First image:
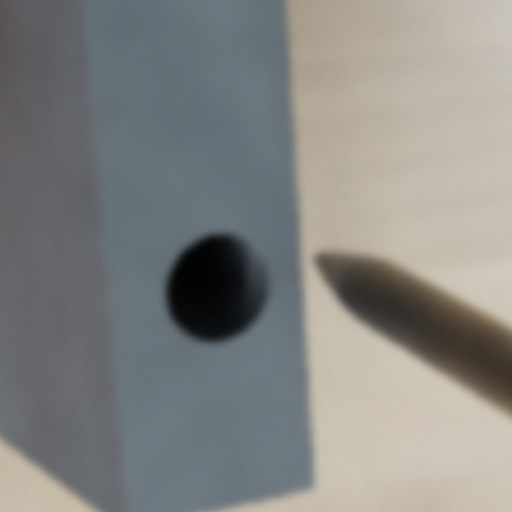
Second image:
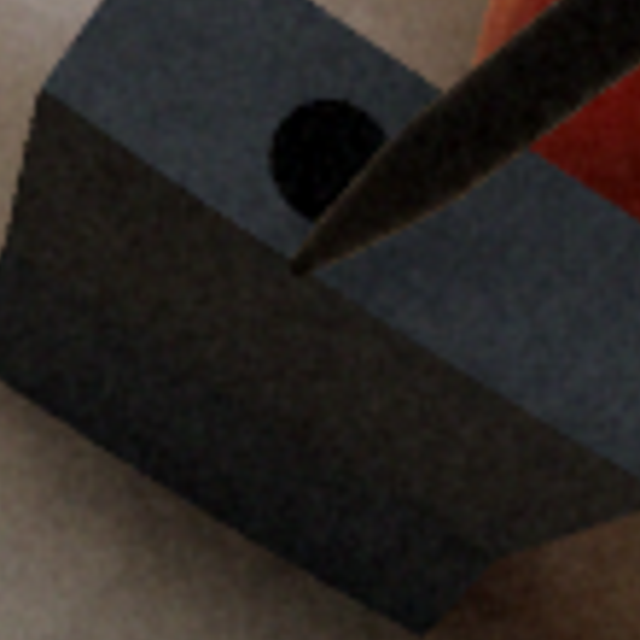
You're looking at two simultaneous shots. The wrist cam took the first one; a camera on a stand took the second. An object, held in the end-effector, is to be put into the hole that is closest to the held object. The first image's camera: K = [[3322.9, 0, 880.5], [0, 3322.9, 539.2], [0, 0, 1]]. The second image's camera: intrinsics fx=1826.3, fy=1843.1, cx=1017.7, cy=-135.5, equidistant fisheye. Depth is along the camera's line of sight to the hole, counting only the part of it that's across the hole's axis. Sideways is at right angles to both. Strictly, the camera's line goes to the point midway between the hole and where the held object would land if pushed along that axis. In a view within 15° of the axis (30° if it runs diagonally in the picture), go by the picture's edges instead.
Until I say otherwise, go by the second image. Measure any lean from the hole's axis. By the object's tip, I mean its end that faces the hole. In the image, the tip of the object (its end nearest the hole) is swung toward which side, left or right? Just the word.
left

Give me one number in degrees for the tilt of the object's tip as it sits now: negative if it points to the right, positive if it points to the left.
+12°

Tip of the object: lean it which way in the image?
Right

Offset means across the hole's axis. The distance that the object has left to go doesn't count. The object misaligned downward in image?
Yes

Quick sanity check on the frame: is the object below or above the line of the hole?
Below

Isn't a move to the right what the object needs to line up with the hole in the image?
Yes

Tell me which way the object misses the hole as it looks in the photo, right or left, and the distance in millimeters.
Left, 2 millimeters

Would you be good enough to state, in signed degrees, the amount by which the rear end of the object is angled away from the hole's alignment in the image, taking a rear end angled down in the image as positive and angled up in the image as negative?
-9°

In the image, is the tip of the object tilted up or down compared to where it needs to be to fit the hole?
down

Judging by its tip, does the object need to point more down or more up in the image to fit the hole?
up
